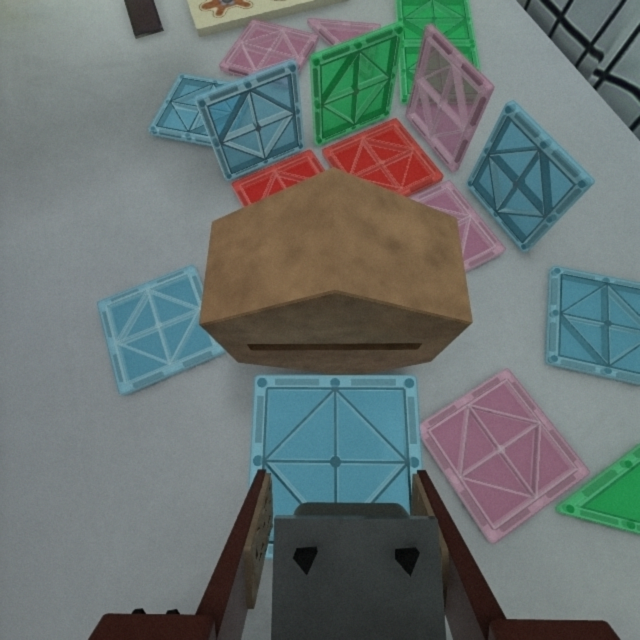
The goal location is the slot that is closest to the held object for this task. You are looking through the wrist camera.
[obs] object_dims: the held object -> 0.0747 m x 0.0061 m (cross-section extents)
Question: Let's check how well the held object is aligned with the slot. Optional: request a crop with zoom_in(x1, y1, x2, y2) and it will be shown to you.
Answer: zoom_in(180, 250, 460, 530)
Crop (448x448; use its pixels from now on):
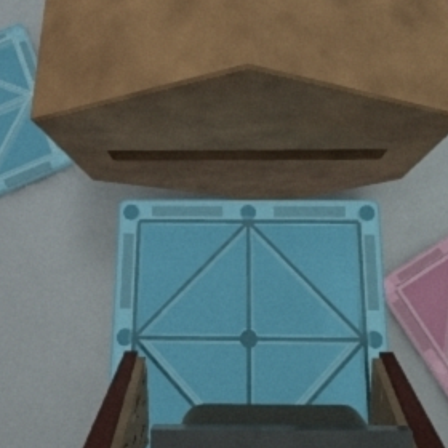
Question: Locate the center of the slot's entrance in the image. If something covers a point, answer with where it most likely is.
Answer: (246, 155)
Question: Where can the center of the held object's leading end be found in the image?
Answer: (248, 200)
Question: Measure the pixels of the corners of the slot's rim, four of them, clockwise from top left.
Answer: (105, 150), (388, 149), (379, 159), (114, 160)
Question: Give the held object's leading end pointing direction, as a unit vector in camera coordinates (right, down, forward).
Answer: [0.01, -0.96, 0.27]
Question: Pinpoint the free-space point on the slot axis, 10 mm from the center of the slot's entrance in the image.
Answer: (246, 189)
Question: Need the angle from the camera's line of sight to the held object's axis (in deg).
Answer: 83 degrees
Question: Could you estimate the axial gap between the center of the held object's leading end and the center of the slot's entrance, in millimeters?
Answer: 12.3 mm
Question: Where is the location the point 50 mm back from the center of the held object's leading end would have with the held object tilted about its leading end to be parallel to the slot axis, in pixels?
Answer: (250, 390)
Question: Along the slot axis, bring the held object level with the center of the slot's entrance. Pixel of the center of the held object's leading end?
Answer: (247, 160)
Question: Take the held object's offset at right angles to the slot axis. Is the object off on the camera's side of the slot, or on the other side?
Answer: the other side
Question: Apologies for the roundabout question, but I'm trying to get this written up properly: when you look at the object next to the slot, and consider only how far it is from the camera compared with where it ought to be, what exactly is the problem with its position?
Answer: It's too far from the camera
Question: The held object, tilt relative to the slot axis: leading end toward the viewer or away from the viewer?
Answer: toward
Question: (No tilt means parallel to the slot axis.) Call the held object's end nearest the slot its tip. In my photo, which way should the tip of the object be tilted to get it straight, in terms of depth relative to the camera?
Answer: Away from the camera
